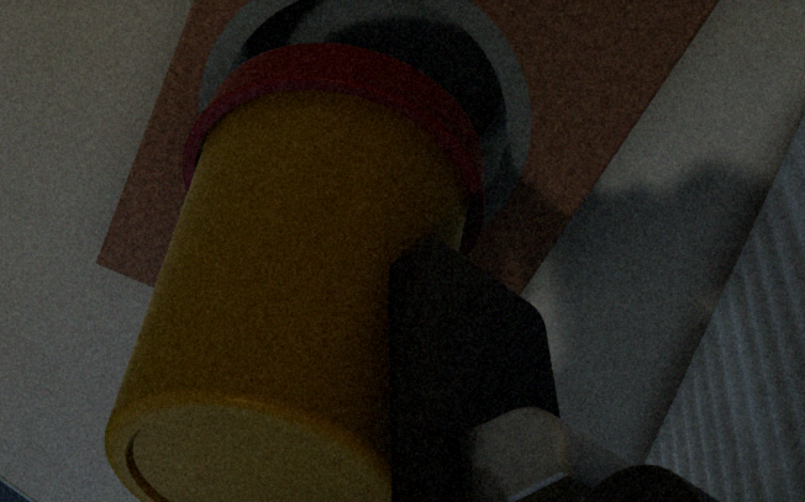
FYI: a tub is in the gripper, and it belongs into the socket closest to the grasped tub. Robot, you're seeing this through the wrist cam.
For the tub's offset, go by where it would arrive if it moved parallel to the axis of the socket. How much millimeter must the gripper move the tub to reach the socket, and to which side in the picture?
2.0 mm to the right
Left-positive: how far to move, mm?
-2.0 mm
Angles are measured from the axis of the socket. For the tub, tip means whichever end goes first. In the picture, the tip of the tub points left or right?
right
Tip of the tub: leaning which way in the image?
Right
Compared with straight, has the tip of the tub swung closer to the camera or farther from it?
closer
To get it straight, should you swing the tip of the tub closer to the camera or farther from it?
farther
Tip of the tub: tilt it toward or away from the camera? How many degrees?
Away, 17°
